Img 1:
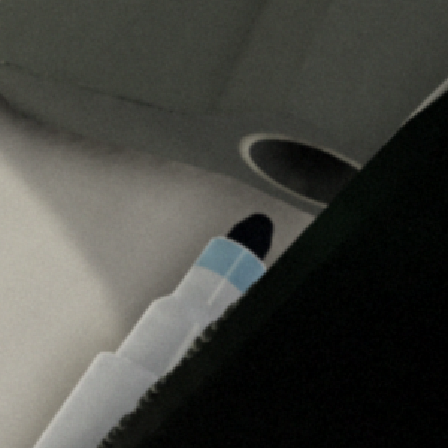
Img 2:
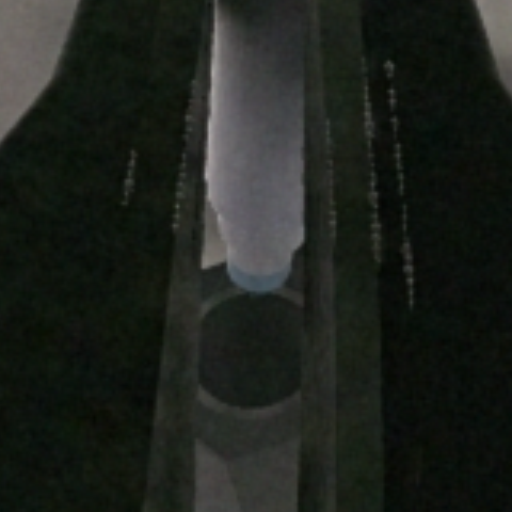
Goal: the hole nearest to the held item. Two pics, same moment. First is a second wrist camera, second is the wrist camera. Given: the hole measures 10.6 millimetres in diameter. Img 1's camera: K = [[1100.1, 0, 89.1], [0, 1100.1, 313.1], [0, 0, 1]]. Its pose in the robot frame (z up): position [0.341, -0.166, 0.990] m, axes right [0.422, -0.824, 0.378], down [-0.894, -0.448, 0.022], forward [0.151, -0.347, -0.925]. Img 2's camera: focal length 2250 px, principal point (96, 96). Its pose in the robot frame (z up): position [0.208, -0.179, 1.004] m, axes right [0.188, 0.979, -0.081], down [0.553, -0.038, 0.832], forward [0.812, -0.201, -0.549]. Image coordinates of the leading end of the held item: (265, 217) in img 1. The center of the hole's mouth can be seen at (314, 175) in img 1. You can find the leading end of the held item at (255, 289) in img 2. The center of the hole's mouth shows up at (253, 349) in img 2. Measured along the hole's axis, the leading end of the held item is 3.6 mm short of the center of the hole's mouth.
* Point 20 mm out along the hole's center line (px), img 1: (206, 417)
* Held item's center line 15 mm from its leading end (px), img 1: (158, 374)
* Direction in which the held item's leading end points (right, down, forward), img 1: [0.56, -0.80, 0.21]
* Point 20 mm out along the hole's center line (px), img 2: (218, 224)
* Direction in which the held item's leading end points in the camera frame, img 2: [0.01, 0.55, 0.83]
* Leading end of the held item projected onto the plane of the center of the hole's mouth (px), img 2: (261, 310)
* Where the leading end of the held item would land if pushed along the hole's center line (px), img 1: (283, 177)
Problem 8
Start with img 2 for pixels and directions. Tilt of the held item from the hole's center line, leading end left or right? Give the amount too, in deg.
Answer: Left, 10°
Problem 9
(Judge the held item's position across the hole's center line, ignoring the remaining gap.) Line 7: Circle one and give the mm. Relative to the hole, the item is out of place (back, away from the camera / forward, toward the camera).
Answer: Back, away from the camera, 3.3 mm
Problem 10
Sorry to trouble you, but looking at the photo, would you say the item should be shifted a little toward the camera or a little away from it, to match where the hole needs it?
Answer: toward
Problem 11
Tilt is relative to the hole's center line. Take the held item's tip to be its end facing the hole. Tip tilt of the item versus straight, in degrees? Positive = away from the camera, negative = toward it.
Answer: +3°
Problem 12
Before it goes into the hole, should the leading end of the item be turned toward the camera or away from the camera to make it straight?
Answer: toward
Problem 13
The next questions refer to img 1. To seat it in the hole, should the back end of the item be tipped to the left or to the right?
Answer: right
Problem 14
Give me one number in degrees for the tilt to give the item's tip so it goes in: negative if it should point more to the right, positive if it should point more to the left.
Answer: +9°
